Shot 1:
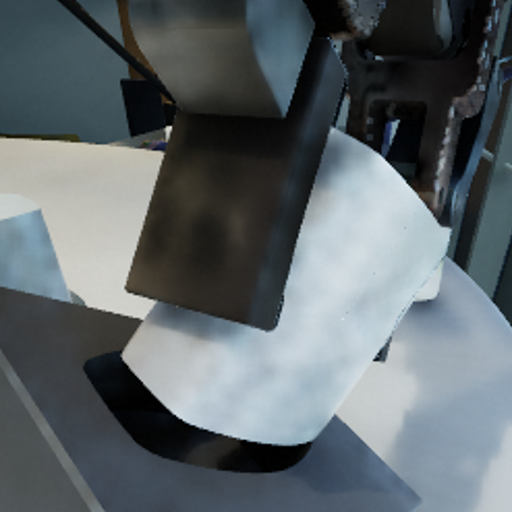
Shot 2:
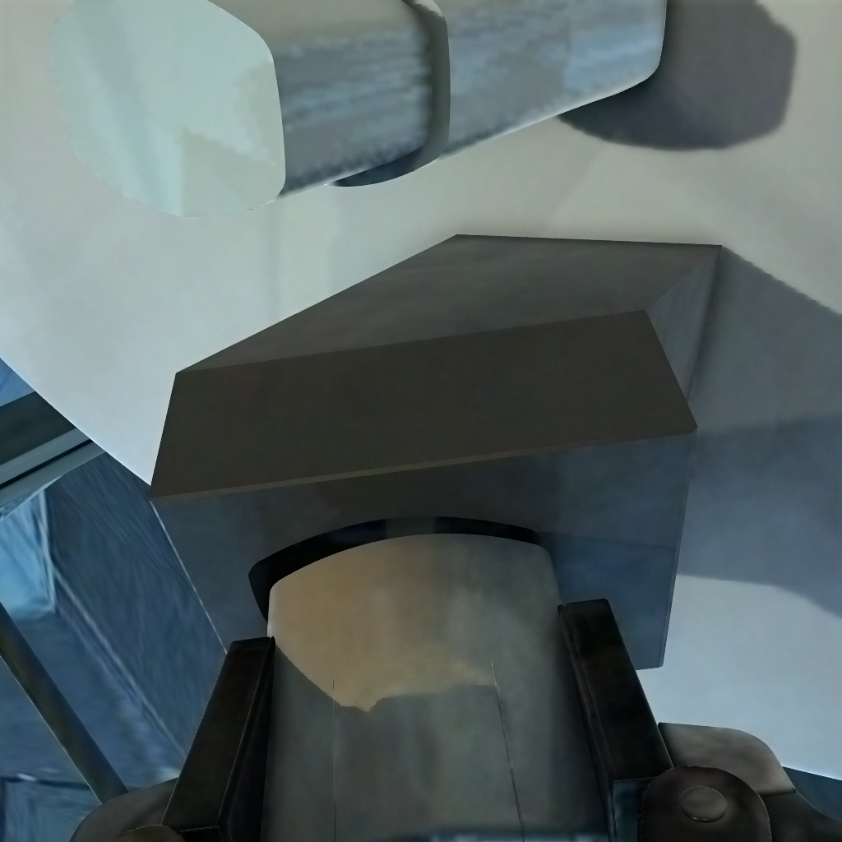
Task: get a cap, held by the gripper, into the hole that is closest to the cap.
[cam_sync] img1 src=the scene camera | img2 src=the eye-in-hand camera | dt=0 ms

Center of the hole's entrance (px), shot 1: (224, 405)
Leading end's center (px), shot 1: (242, 394)
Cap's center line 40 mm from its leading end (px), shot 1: (363, 219)
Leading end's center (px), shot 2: (414, 599)
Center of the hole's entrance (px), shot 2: (400, 584)
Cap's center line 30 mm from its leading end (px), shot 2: (428, 776)
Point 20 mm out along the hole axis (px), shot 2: (407, 696)
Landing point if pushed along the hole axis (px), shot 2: (413, 584)
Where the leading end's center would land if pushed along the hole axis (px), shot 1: (232, 406)

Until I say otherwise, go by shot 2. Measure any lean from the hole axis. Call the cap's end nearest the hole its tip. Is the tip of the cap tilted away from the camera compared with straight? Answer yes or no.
yes

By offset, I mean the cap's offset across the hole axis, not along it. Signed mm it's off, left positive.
-2.1 mm

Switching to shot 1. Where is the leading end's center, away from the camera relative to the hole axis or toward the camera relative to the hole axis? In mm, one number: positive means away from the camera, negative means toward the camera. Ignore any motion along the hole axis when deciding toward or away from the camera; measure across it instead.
1.7

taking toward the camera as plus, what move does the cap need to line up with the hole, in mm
+1.7 mm
